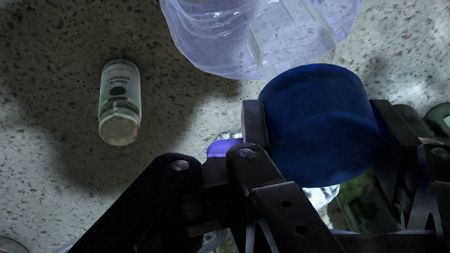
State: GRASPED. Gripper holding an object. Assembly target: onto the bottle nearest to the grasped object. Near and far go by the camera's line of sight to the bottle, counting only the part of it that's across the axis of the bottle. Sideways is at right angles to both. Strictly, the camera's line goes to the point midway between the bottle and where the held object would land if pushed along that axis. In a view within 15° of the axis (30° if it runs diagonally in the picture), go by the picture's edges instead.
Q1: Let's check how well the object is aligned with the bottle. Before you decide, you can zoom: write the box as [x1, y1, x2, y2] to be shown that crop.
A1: [170, 0, 400, 230]
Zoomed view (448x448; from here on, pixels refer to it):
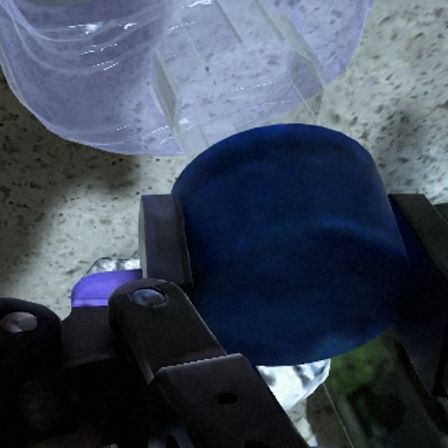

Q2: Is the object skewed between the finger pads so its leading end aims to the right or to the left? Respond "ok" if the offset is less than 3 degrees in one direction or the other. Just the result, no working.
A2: ok

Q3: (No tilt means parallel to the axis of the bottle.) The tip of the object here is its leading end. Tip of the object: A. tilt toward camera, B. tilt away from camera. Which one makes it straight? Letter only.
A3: B

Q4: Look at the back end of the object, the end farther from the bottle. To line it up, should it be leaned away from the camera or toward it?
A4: Toward it

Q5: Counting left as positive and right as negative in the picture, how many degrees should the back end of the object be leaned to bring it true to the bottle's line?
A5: -12°

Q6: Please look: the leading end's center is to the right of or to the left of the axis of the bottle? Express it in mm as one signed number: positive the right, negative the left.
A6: -4.7

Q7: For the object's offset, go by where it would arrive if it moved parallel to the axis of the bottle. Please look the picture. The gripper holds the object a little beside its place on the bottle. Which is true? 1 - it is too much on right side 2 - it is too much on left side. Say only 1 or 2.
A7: 2

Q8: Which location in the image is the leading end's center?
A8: [271, 197]

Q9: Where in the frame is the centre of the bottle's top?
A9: [251, 112]

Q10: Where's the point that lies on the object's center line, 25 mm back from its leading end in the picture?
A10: [293, 301]

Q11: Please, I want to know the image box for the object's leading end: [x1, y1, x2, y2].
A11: [167, 119, 378, 262]

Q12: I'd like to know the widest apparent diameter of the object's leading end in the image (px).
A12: 214 px

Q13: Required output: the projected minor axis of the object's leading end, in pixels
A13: 138 px

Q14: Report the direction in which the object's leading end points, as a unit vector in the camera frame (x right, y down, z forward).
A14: [-0.04, -0.78, 0.63]

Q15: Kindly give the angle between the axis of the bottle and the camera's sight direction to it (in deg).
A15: 37 degrees

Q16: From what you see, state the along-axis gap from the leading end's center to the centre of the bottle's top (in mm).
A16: 28.8 mm

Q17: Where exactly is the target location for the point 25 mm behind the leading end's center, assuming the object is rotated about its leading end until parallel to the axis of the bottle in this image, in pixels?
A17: [316, 283]

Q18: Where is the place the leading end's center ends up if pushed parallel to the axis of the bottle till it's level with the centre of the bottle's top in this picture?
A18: [231, 120]
